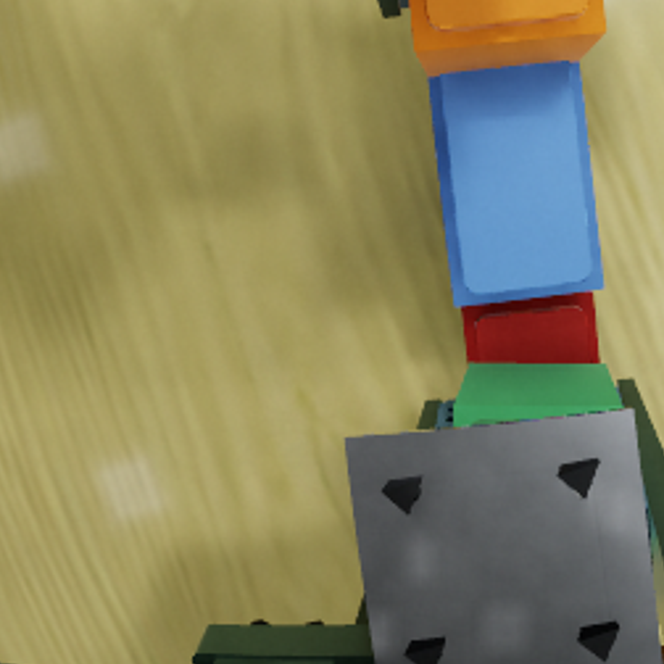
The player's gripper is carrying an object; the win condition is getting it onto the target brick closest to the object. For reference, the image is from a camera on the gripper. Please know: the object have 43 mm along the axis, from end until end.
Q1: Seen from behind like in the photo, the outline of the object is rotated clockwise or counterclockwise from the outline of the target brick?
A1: clockwise
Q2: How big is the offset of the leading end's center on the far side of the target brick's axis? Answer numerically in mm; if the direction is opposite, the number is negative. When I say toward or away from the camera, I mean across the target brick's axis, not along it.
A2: 13.6
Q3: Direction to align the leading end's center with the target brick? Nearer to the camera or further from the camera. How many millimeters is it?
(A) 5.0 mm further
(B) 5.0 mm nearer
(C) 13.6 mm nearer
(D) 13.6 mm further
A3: C
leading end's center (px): (537, 428)
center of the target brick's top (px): (535, 368)
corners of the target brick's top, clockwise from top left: (472, 318), (586, 305), (597, 415), (485, 428)
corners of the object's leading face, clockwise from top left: (469, 362), (606, 363), (604, 491), (470, 490)
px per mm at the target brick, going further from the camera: 4.1
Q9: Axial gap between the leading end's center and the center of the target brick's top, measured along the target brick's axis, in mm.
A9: Hard to tell when looking along the axis: roughly 0 to 18 mm. A side view would help.
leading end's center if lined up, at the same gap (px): (536, 371)
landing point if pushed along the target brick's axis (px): (536, 424)
